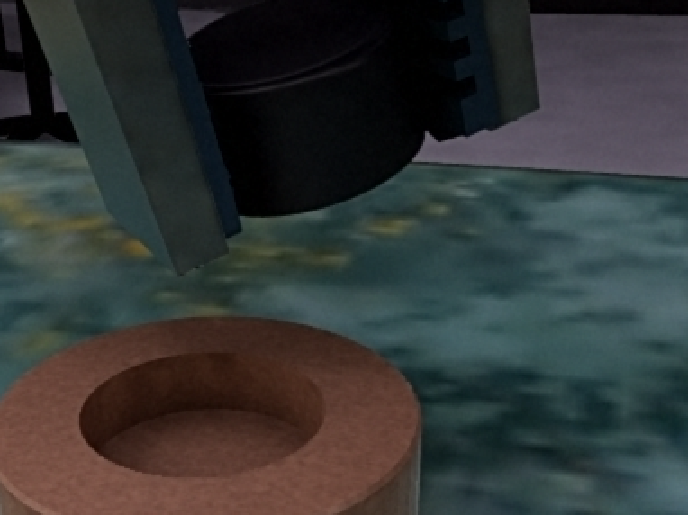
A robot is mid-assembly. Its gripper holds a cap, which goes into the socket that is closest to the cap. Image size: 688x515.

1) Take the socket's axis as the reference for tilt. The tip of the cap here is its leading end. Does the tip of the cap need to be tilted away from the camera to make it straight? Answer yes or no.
no

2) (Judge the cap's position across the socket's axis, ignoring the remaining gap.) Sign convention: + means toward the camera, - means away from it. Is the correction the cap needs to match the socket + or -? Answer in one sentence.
The correction is +.

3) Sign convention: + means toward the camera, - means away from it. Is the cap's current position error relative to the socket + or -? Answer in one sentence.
The error is -.

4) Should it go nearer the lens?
Yes

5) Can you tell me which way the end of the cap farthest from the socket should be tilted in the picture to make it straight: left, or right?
Right

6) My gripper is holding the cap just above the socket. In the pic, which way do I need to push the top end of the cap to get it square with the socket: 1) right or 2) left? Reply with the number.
1

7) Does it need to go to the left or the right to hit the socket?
left

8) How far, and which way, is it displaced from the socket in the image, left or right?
13.0 mm right
